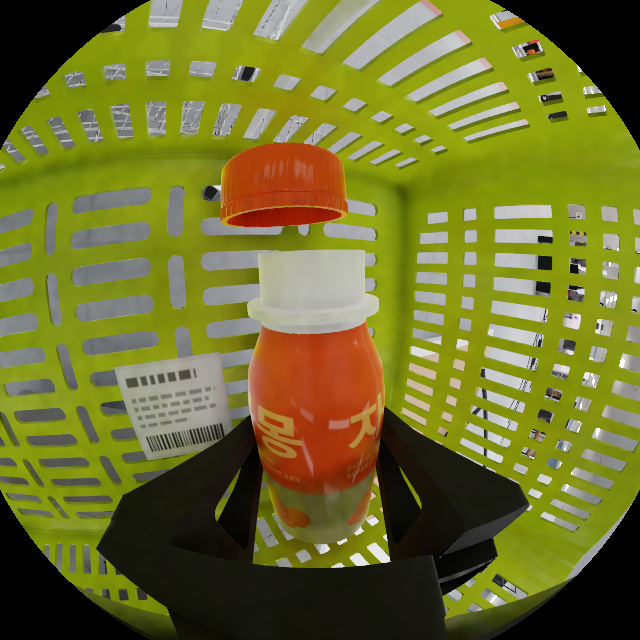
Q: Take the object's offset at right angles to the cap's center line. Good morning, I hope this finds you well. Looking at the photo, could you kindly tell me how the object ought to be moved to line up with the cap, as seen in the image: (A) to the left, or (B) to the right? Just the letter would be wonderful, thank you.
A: A
